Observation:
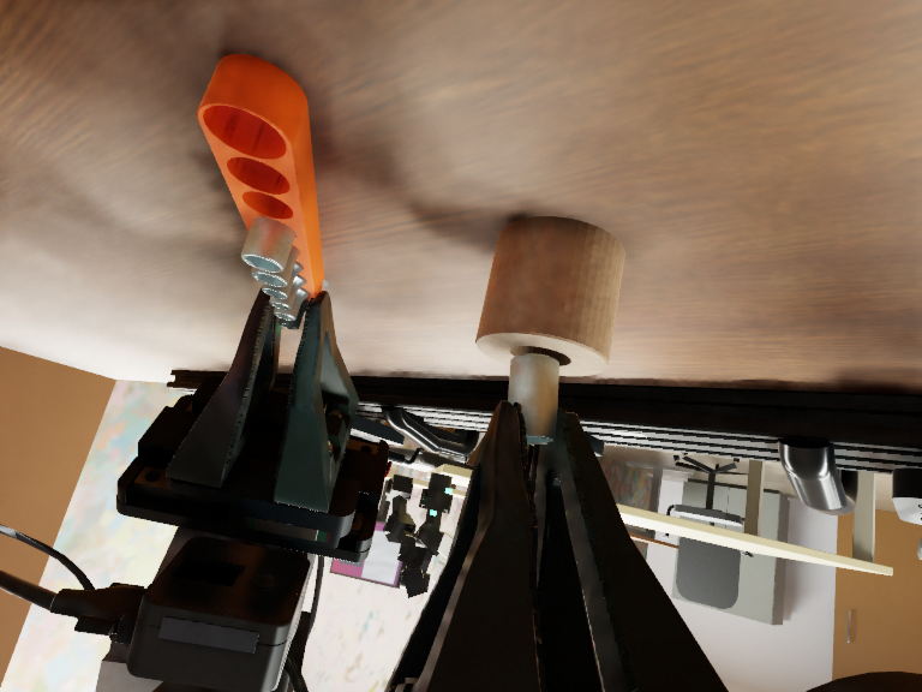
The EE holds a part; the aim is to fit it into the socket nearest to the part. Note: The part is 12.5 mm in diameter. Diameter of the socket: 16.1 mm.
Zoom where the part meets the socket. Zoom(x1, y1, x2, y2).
zoom(450, 310, 610, 470)
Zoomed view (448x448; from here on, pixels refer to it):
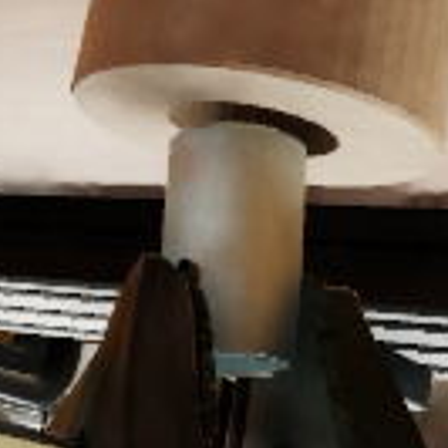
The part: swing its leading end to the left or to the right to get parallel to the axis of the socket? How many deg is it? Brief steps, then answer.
Leading end at (238, 142)
20 mm back along its center line: (225, 360)
If it were straight, that would be at (197, 357)
The difference has a component of 27.4 px to the right
At about 11.53 px/mm, that's 27.4 / 11.53 = 2.4 mm
Its rear end leans asin(2.4 / 20) = 7° that way, so its leading end points to the left
So: right, 7 deg
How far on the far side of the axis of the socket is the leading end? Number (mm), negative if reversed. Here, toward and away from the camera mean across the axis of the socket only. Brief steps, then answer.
Leading end at (238, 142), socket at (252, 130)
Gap along the axis ≈ 2.0 mm
Pushed straight in, it lands at (241, 122)
Its miss has a component of 6.4 px nearer to the camera
Scale that way ≈ 3.03 px/mm
Offset = 6.4 / 3.03 = 2.1 mm
So: -2.1
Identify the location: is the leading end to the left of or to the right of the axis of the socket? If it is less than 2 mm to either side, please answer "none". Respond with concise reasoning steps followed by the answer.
Leading end at (238, 142), socket at (252, 130)
Gap along the axis ≈ 2.0 mm
Pushed straight in, it lands at (241, 122)
Its miss has a component of 12.1 px to the left
Scale that way ≈ 10.94 px/mm
Offset = 12.1 / 10.94 = 1.1 mm
So: none
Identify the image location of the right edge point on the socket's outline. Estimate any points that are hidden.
(339, 146)
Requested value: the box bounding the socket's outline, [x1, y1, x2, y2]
[167, 100, 339, 158]
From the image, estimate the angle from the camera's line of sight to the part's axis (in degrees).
72 deg
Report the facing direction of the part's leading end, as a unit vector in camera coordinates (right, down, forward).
[0.10, -0.94, 0.32]
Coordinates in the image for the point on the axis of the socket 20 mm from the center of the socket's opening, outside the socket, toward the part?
(213, 341)
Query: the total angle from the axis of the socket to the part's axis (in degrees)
7 deg
